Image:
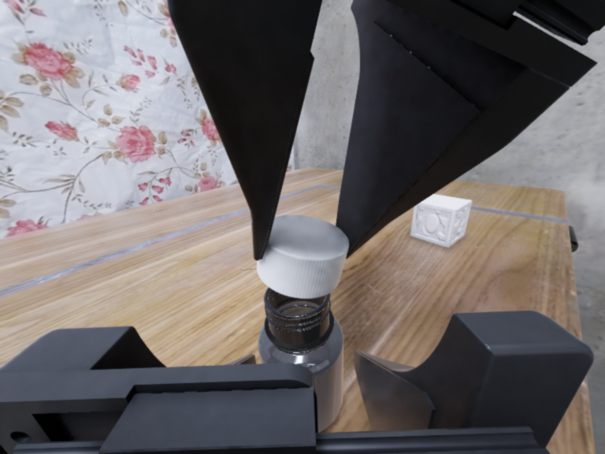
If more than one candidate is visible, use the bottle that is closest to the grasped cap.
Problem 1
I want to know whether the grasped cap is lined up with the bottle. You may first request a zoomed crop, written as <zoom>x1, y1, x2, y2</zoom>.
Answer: <zoom>210, 210, 400, 400</zoom>
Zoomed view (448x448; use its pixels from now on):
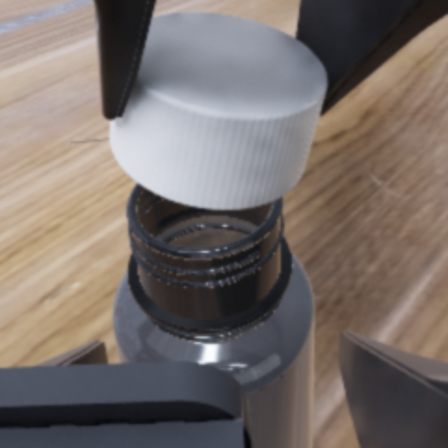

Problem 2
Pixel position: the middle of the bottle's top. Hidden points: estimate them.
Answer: (204, 195)

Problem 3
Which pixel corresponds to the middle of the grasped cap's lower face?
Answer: (208, 139)

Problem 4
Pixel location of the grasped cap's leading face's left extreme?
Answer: (109, 131)

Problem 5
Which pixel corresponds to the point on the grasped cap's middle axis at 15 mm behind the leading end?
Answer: (221, 71)

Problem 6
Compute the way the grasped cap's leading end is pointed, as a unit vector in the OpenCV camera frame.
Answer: [-0.15, 0.89, 0.44]

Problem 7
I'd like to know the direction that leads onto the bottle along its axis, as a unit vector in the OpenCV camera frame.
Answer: [0.06, 0.92, 0.39]

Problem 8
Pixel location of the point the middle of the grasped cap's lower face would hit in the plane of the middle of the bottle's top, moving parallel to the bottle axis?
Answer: (214, 214)

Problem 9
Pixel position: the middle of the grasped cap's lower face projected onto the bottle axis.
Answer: (198, 123)

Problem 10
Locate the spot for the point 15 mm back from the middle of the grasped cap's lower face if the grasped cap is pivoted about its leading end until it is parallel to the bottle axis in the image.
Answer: (203, 68)

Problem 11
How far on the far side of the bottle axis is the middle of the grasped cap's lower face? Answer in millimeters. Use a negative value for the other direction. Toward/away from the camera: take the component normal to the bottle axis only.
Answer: -6

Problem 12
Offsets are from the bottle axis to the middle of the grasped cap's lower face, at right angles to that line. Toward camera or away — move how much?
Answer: 6 mm away from the camera.

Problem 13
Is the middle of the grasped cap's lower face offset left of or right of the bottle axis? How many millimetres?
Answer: right, 2 mm

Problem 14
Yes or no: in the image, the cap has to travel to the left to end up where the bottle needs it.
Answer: Yes

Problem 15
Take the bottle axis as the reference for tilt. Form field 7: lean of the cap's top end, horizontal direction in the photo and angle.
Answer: Right, 12°

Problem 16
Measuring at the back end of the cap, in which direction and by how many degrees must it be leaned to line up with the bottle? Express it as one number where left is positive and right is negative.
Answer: +12°

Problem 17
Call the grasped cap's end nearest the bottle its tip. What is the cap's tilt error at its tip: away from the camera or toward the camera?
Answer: The tip is off by 4° away from the camera.

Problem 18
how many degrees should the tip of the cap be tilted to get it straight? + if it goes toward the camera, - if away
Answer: +4°

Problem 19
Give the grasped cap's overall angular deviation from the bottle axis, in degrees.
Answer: 13°
